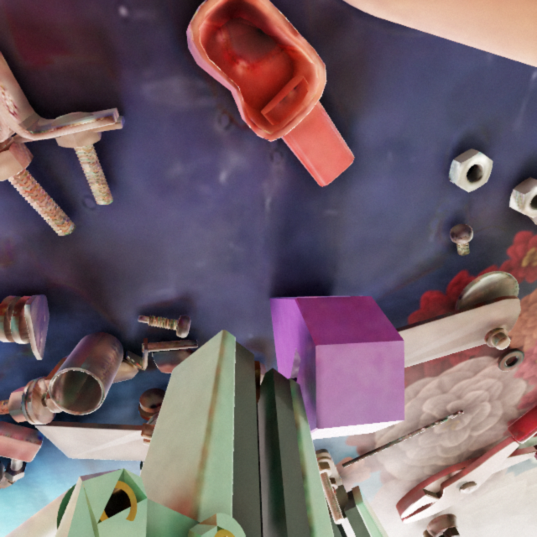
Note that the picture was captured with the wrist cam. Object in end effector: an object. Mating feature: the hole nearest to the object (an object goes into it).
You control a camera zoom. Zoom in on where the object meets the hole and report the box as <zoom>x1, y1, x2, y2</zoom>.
<zoom>220, 330, 350, 460</zoom>
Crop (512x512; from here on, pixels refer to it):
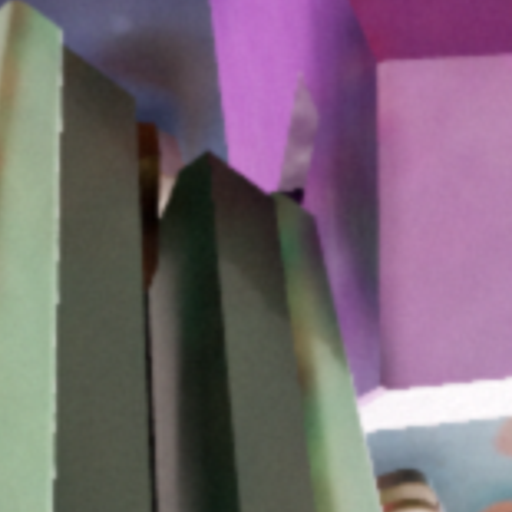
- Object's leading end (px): (156, 207)
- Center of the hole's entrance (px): (296, 156)
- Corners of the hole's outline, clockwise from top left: (299, 67), (319, 116), (294, 245), (276, 193)
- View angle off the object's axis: 85°
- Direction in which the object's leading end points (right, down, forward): [0.99, -0.03, 0.13]
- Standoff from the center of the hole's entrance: 14 mm
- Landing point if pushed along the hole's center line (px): (330, 194)

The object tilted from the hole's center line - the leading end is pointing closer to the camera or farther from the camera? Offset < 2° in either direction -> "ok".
Closer

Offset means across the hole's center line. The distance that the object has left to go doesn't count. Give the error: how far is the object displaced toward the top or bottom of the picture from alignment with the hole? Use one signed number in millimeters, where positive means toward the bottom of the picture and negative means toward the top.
+3 mm

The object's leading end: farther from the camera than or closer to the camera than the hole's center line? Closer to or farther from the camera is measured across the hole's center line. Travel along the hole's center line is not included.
Closer

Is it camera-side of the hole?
Yes.

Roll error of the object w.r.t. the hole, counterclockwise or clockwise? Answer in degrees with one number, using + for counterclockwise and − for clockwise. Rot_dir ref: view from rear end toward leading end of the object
4

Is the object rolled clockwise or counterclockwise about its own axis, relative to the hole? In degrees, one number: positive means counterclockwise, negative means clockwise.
4

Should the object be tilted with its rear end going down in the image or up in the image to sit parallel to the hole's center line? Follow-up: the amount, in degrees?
0°
